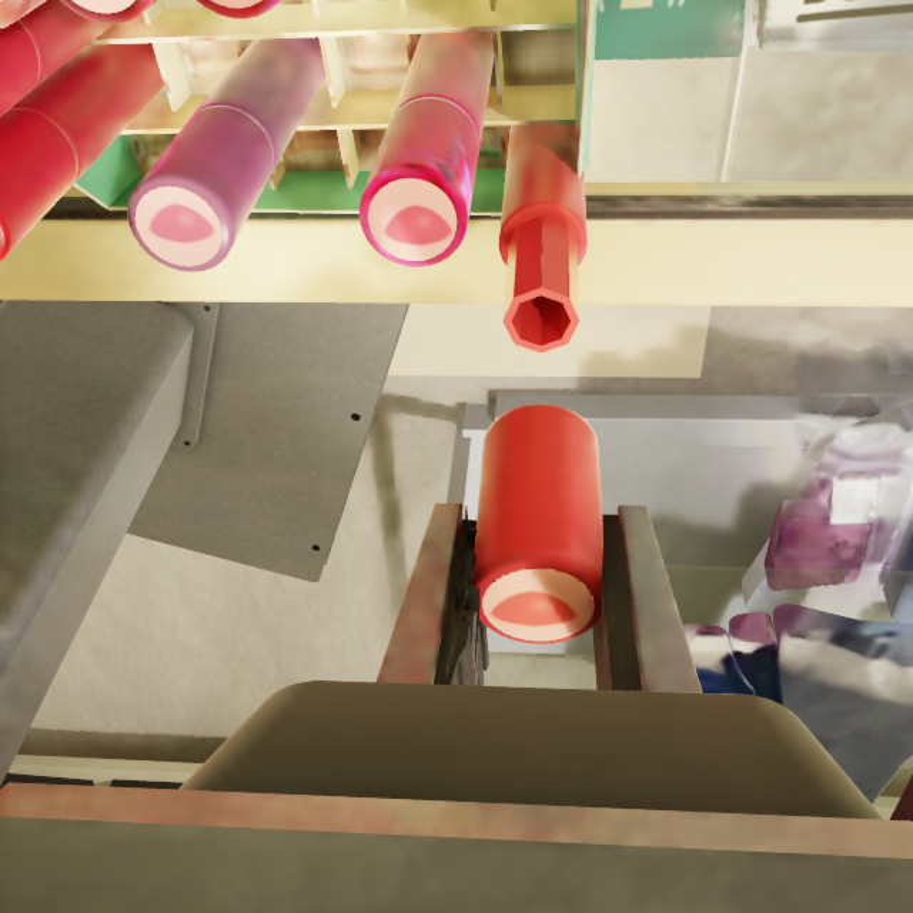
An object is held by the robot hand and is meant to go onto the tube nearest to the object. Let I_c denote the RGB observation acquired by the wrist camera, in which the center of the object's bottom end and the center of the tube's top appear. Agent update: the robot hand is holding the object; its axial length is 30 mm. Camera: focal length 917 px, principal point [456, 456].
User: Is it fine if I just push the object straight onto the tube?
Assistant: Not yet. Shift the object 0.3 cm towards the camera. Then guide it straight on.
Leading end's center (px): [540, 447]
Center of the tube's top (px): [540, 321]
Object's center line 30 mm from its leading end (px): [538, 605]
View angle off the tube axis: 32°
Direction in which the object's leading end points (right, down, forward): [0.08, -0.66, 0.75]
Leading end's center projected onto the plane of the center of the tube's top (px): [542, 338]
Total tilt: 1°
